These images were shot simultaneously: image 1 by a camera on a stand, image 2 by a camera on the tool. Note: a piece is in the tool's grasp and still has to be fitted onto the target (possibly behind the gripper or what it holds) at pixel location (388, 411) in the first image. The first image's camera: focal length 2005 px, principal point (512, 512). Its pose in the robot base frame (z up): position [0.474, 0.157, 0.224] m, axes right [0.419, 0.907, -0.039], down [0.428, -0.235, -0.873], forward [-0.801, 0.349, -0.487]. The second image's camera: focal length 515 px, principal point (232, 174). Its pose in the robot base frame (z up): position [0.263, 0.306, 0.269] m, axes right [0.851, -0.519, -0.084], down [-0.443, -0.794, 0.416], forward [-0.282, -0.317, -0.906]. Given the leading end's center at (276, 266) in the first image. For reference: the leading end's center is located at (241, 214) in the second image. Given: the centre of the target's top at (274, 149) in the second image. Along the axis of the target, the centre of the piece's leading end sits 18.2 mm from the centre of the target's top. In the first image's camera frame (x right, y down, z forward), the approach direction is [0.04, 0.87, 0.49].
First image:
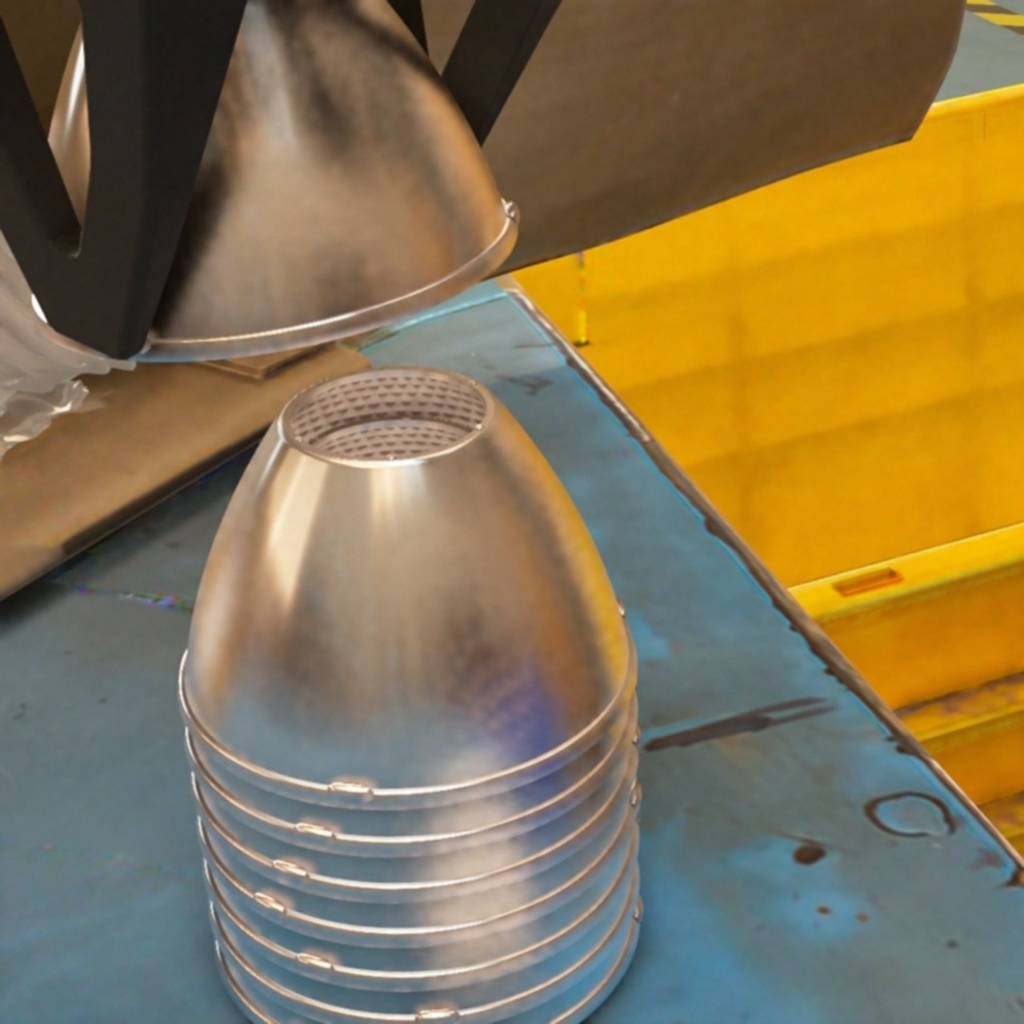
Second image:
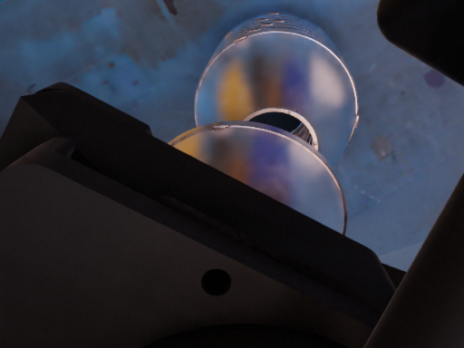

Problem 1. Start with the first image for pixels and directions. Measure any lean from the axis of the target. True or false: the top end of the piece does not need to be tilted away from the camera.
True
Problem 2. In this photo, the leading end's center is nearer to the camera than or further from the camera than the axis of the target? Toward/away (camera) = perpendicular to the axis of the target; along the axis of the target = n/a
further
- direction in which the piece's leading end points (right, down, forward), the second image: [0.12, -0.51, 0.85]
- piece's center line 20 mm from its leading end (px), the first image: (250, 133)
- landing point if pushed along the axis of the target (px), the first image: (288, 379)
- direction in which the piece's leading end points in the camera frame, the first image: [0.14, 0.89, 0.44]
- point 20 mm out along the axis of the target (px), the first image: (378, 283)
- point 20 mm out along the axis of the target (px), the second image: (273, 172)
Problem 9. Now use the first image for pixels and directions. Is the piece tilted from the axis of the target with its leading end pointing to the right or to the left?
right
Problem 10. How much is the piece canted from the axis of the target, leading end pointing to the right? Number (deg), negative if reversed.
5
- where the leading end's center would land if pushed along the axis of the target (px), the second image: (244, 191)
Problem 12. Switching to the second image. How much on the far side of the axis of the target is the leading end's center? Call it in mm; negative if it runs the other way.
18
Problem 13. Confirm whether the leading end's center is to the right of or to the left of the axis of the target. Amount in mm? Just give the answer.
left, 9 mm
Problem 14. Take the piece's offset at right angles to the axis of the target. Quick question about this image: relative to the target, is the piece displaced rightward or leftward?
It's displaced leftward.
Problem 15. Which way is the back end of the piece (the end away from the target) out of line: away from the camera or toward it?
Away from the camera
